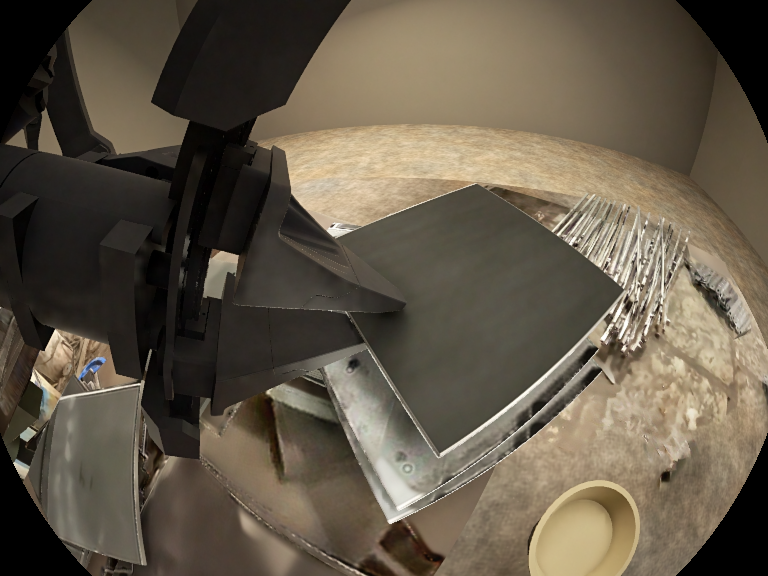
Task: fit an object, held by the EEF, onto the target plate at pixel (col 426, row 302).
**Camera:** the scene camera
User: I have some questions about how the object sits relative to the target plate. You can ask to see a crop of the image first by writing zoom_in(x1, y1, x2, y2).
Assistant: zoom_in(230, 80, 700, 550)
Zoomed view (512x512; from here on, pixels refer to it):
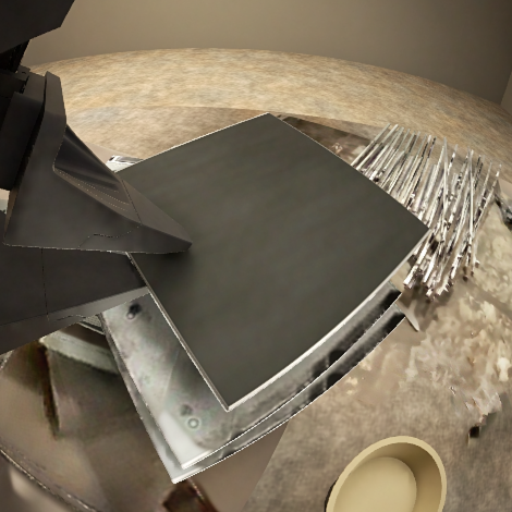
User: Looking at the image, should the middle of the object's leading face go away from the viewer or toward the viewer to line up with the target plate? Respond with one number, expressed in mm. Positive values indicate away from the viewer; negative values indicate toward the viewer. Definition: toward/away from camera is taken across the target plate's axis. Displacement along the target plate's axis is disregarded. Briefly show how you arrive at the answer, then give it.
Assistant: Bottom at (261, 209), target plate at (214, 241)
Gap along the axis ≈ 16.8 mm
Pushed straight on, it lands at (256, 234)
Its miss has a component of 13.6 px away from the viewer
Scale that way ≈ 1.52 px/mm
Offset = 13.6 / 1.52 = 8.9 mm
Final answer: -8.9
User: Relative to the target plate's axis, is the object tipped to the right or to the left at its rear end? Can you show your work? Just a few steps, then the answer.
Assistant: Bottom at (261, 209)
10 mm back along its center line: (263, 192)
If it were straight, that would be at (264, 192)
The difference has a component of 0.9 px to the left
At about 2.28 px/mm, that's 0.9 / 2.28 = 0.4 mm
Its rear end leans asin(0.4 / 10) = 2° that way, so its bottom points to the right
Final answer: Left
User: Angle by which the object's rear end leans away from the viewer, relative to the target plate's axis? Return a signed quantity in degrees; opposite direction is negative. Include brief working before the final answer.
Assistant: Bottom at (261, 209)
10 mm back along its center line: (263, 192)
If it were straight, that would be at (264, 192)
The difference has a component of 0.9 px toward the viewer
At about 1.44 px/mm, that's 0.9 / 1.44 = 0.6 mm
Its rear end leans asin(0.6 / 10) = 3° that way, so its bottom points away from the viewer
Final answer: -3
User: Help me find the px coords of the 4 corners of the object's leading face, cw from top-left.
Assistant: (89, 188), (268, 116), (428, 235), (226, 413)
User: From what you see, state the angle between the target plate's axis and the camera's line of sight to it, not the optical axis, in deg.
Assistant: 42
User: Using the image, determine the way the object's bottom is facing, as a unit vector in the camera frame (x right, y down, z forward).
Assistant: [0.11, 0.66, 0.74]
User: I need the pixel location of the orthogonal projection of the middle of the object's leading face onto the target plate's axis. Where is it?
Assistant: (216, 216)
